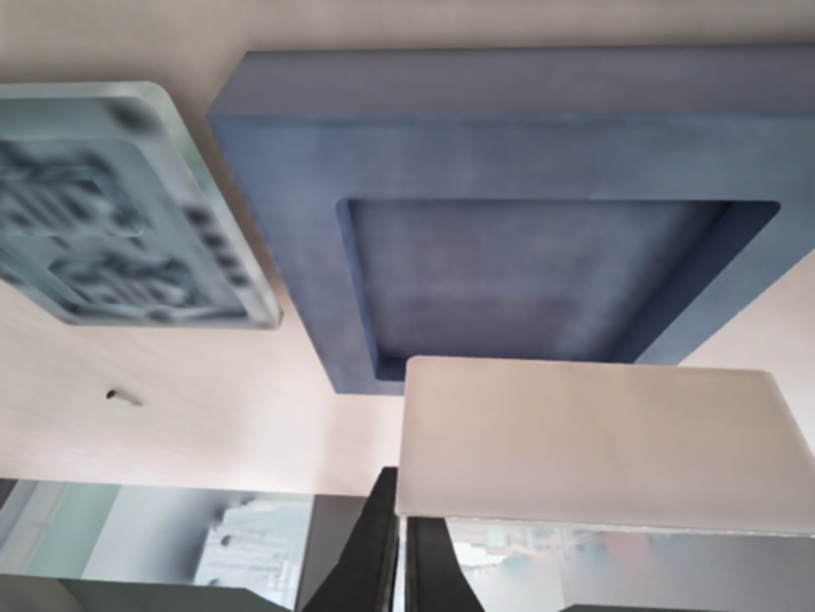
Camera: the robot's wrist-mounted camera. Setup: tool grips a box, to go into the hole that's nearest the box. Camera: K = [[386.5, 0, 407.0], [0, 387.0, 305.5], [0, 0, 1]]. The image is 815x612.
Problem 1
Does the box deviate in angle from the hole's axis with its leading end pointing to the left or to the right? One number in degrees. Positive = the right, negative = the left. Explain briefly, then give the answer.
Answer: Leading end at [537, 409]
30 mm back along its center line: [550, 514]
If it were straight, that would be at [552, 513]
The difference has a component of 2.6 px to the left
At about 3.74 px/mm, that's 2.6 / 3.74 = 0.7 mm
Its back end leans asin(0.7 / 30) = 1° that way, so its leading end points to the right
Final answer: 1

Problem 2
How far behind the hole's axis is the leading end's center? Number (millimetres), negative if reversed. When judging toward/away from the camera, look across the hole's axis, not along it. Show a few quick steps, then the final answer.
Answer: Leading end at [537, 409], hole at [511, 321]
Gap along the axis ≈ 14.9 mm
Pushed straight in, it lands at [531, 367]
Its miss has a component of 47.1 px away from the viewer
Scale that way ≈ 1.54 px/mm
Offset = 47.1 / 1.54 = 30.6 mm
Final answer: 30.6

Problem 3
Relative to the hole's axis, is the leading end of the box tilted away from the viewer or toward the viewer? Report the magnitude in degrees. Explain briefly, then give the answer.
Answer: If it were straight, the box would be seen about 70° from end-on
It's seen about 75° from end-on
Its back end leans 75 - 70 = 5° away from the viewer, so its leading end points toward the viewer
Final answer: 5° toward

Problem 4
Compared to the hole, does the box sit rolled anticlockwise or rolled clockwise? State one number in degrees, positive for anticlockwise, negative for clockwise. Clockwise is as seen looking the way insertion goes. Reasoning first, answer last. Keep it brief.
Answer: Across its leading end, its midline runs from [407, 403] to [669, 414]
Matched to the hole, that would run from [407, 404] to [671, 413]
So it's rolled about 2° clockwise
Final answer: -2
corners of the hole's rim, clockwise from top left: [332, 197], [789, 200], [608, 388], [375, 380]
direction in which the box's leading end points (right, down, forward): [0.04, -0.87, 0.49]
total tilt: 6°
